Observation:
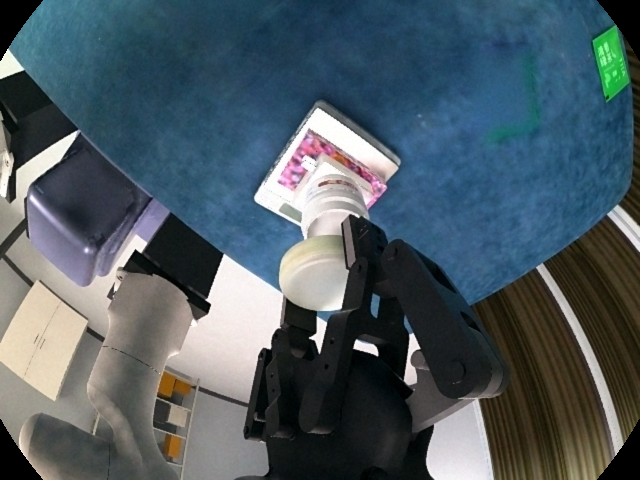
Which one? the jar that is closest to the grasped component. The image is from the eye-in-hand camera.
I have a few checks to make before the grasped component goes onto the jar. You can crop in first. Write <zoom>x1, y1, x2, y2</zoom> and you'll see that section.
<zoom>230, 170, 400, 340</zoom>
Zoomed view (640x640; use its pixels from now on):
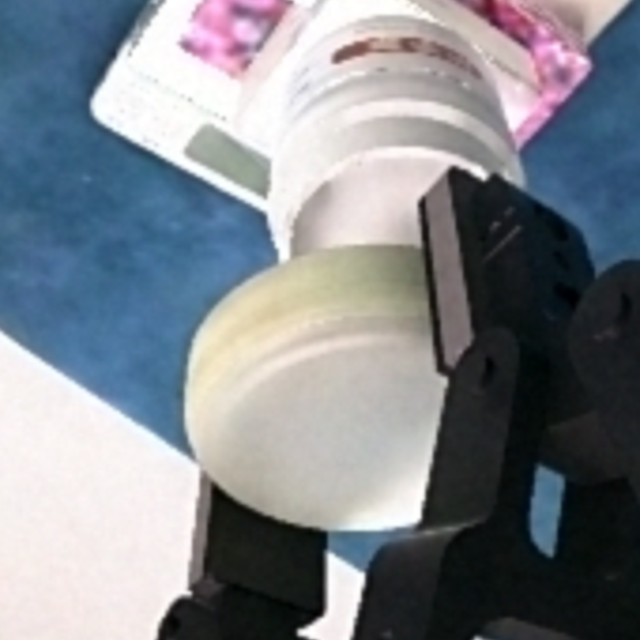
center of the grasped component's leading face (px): x=364, y=374
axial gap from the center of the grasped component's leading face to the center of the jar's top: 29.6 mm
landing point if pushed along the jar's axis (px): x=361, y=253
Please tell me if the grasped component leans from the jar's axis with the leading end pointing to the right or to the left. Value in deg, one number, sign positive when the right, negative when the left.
-3
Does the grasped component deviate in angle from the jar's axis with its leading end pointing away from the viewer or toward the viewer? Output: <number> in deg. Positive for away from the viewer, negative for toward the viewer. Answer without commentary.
-3
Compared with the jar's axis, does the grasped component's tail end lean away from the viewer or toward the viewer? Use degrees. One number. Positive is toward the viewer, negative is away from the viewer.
-3
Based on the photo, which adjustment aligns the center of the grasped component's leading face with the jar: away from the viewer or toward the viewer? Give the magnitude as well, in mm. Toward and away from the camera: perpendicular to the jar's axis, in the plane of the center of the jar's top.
0.5 mm toward
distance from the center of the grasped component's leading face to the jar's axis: 7.1 mm
